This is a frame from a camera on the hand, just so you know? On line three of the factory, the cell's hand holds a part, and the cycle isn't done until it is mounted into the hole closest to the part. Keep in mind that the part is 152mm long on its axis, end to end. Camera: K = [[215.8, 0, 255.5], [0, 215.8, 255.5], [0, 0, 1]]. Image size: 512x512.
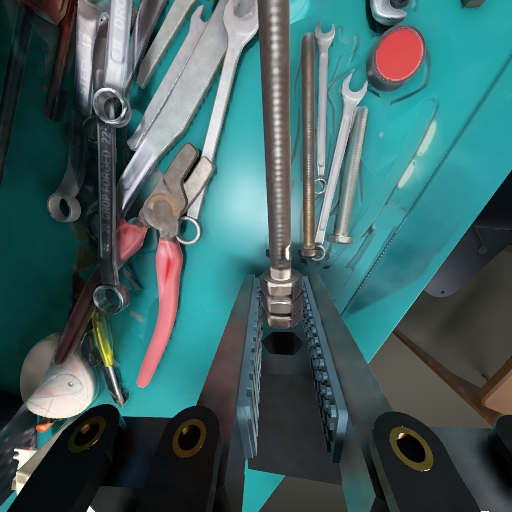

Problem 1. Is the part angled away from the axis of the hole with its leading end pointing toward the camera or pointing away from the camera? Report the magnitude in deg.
Away, 11.2 degrees
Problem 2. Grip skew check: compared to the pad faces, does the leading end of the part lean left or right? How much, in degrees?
Left, 0.1 degrees
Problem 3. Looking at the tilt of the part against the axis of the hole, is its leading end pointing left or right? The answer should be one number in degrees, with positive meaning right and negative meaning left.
+0.2
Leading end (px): (282, 317)
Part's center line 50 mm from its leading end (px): (279, 213)
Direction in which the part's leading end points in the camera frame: [0.07, 0.91, 0.40]
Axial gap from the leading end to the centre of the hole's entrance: 13.6 mm
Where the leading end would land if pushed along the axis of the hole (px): (282, 342)
